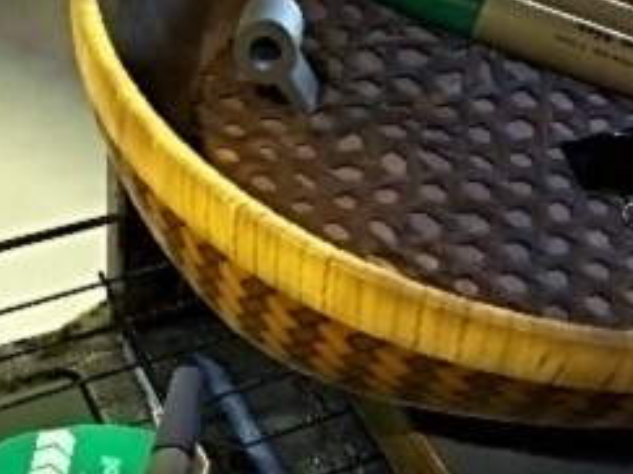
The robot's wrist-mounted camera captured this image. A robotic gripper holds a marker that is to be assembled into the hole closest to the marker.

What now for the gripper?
It's lined up and straight, so guide it straight in.
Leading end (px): (189, 375)
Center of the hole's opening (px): (265, 53)
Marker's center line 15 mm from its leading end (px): (179, 425)
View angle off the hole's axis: 30°
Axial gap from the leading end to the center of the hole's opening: 132.2 mm
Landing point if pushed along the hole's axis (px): (266, 54)
